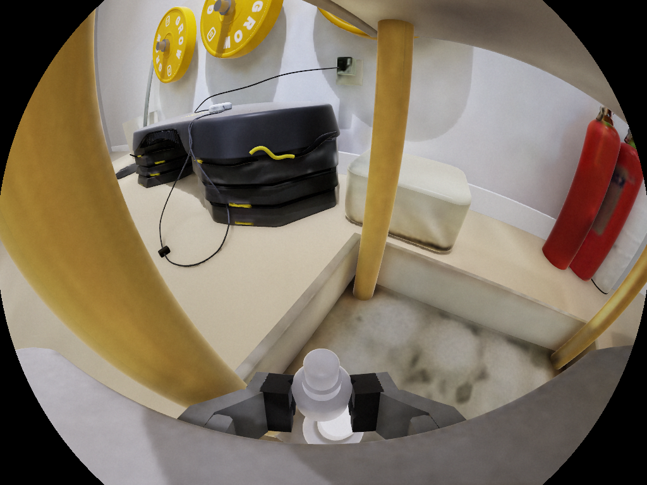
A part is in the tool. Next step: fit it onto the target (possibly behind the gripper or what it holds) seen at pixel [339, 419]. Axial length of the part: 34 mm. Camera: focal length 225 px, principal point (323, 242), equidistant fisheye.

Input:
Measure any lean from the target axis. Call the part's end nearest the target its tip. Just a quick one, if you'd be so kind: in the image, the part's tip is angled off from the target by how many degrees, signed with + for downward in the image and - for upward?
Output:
+6°
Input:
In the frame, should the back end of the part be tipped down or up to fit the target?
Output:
down
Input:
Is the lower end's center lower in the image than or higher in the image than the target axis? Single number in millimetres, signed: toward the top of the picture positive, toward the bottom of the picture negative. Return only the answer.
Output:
+9
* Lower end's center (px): (322, 397)
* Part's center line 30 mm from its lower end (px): (321, 367)
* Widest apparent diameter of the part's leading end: 53 px
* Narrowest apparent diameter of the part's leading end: 47 px
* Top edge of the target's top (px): (338, 401)
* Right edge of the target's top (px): (359, 418)
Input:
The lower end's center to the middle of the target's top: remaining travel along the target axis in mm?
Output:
Unclear from nearly end-on: about 0 to 8 mm. A side view would settle it.
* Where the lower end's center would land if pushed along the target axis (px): (322, 398)
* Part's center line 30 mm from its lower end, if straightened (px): (322, 377)
